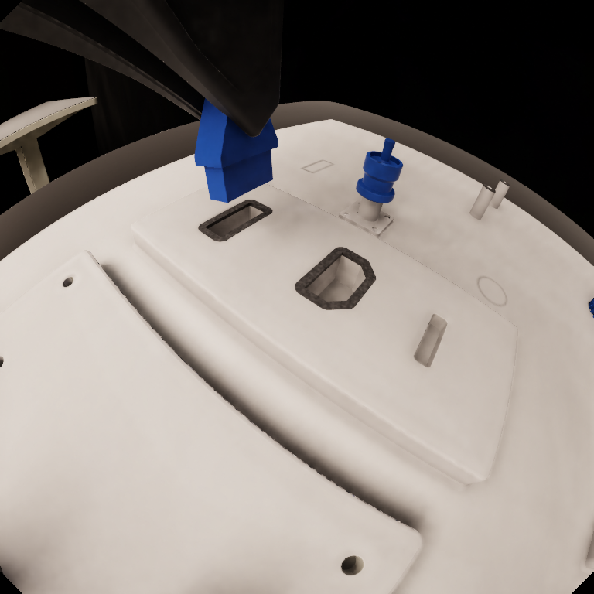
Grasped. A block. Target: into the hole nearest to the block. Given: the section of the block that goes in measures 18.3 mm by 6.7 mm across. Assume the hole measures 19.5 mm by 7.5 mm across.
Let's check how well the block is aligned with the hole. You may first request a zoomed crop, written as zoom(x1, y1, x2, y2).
zoom(100, 70, 330, 300)
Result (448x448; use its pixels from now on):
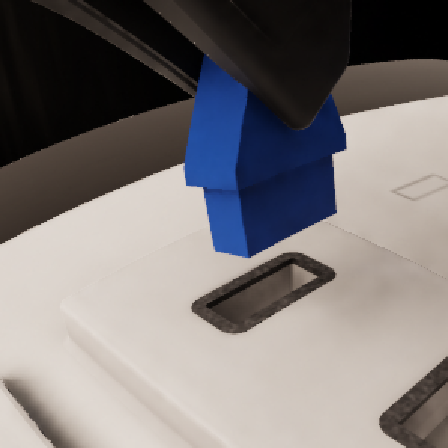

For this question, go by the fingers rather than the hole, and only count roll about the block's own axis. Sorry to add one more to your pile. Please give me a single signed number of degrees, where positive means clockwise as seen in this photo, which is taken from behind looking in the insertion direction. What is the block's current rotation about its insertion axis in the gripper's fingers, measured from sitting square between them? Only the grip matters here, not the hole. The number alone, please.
-7

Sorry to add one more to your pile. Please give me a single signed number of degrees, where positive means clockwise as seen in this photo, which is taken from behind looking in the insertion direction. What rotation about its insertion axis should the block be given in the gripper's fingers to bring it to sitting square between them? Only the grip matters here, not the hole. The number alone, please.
7

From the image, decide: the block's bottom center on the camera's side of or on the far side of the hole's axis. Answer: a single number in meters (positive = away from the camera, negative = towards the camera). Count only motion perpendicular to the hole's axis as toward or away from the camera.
-0.0039

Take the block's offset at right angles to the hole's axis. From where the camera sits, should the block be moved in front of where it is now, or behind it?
behind
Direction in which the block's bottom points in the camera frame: [0.03, 0.73, 0.68]
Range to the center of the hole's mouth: 8.7 cm
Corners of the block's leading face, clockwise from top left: (214, 251), (302, 207), (337, 212), (248, 258)
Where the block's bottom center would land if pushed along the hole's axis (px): (278, 302)

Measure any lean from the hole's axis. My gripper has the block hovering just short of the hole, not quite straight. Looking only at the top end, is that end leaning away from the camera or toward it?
Away from the camera.

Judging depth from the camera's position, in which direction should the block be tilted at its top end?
Toward the camera's position

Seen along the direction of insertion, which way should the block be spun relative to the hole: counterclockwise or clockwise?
It should be spun clockwise.

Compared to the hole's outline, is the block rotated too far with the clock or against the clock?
against
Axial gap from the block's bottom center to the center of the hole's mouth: 0.0125 m
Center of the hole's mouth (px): (266, 288)

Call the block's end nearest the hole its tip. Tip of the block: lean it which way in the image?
Left

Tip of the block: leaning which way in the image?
Right
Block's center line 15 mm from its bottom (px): (266, 125)
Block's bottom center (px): (278, 230)
